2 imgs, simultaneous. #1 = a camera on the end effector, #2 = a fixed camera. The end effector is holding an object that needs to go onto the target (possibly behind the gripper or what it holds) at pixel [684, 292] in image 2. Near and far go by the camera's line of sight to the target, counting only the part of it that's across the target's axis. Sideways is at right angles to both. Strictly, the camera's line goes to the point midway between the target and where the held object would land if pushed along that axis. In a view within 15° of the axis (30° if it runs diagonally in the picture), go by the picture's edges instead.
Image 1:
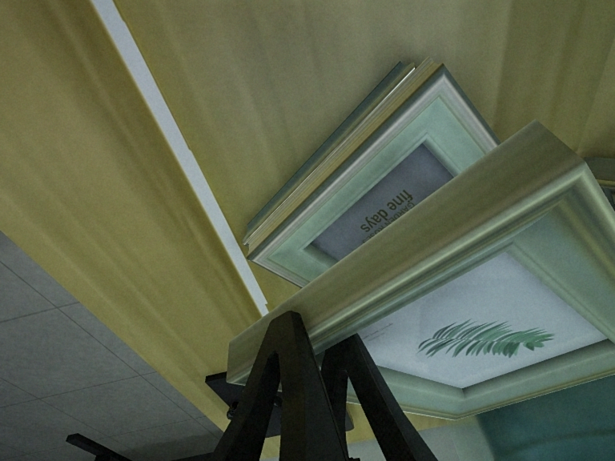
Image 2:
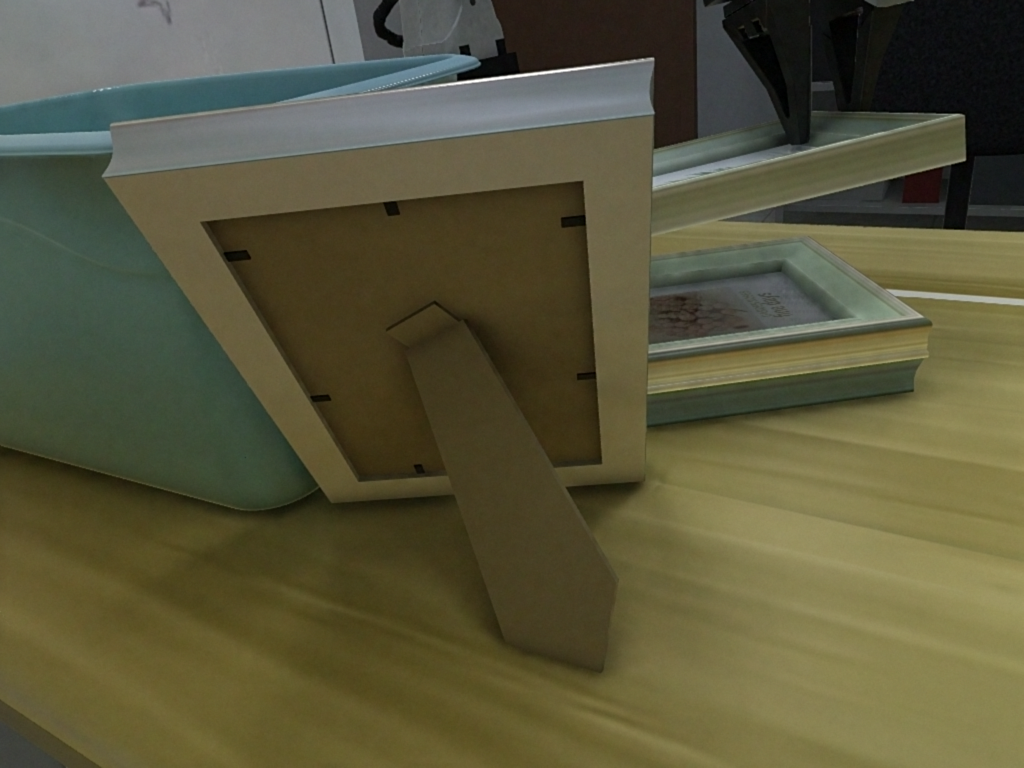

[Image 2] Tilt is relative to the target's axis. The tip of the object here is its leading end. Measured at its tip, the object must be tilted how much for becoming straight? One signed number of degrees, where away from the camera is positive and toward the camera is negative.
+5°
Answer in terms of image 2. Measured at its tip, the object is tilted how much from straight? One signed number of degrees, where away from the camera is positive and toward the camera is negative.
-5°
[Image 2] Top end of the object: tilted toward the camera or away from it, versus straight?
Away
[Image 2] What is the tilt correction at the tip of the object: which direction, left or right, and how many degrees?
Left, 7°
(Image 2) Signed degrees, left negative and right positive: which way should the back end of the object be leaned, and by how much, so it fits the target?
+7°
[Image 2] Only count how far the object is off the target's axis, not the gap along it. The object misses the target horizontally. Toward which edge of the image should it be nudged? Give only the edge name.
left
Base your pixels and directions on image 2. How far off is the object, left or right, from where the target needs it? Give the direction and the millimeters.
5.9 mm right
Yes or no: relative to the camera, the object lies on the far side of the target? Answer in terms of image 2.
Yes
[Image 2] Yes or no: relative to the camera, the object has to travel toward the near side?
Yes
